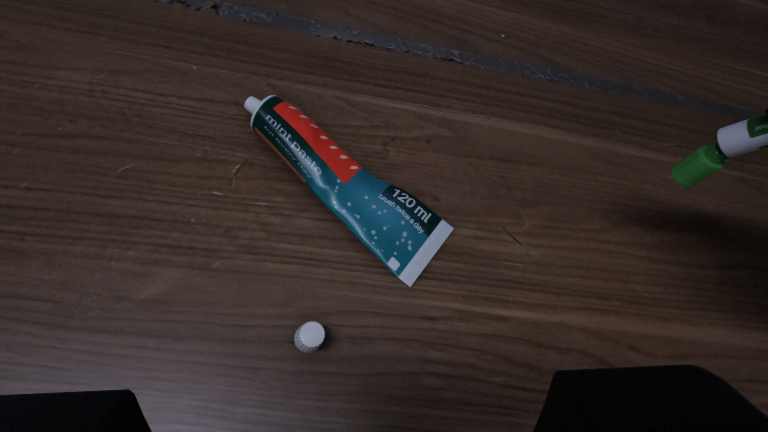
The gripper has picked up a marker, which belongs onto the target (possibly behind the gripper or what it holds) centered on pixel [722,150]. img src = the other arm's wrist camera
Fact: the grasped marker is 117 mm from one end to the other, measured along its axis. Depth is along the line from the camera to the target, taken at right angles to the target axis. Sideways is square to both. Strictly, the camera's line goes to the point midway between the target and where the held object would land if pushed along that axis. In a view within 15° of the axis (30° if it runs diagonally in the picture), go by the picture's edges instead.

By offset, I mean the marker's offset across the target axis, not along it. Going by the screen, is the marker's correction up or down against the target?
The correction is down on the screen.
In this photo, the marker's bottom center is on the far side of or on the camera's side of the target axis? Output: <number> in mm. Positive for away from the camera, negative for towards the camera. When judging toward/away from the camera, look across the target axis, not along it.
-1.4
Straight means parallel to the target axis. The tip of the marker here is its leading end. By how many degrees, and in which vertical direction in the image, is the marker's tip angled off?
20° up
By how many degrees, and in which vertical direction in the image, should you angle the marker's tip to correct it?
20° down
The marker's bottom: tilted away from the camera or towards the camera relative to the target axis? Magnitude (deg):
Towards, 7°
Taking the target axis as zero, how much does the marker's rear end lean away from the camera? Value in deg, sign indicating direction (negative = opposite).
+7
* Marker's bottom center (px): (724, 143)
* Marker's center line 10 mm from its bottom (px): (746, 136)
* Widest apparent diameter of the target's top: 20 px
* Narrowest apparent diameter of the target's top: 11 px
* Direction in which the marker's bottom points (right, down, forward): [-0.46, 0.21, 0.86]
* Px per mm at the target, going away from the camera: 1.0
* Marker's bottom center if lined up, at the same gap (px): (729, 145)
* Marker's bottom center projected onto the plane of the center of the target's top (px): (717, 147)
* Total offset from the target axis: 2.8 mm
